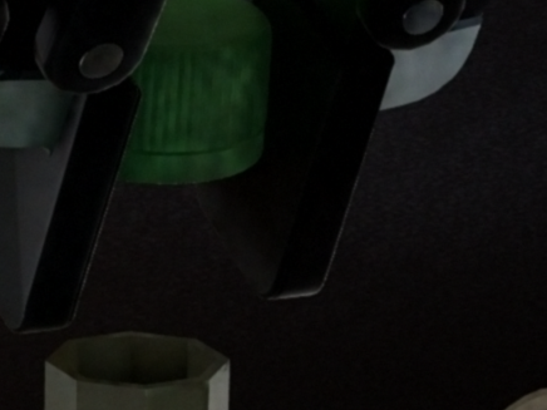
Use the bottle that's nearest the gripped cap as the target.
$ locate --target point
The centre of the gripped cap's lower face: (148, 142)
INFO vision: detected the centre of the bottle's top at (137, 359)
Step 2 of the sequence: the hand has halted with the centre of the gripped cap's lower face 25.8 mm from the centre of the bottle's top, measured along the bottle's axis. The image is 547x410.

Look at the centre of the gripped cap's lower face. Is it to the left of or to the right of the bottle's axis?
right
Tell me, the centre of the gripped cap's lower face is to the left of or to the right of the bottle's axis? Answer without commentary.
right
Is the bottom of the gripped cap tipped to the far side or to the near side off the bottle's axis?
far side
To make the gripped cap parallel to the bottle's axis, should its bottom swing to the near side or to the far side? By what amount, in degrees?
near side, 5.1 deg
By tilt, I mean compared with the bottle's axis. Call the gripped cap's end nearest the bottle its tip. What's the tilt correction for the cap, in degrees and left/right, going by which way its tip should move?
2.6° right
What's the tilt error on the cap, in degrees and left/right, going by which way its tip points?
2.6° left
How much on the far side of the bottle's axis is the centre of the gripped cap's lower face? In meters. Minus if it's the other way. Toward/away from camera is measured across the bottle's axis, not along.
0.0006
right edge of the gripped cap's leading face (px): (262, 150)
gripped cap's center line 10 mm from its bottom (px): (154, 60)
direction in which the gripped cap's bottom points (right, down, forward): [-0.06, 0.92, 0.38]
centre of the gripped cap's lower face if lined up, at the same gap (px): (142, 144)
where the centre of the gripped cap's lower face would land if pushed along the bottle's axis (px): (143, 358)
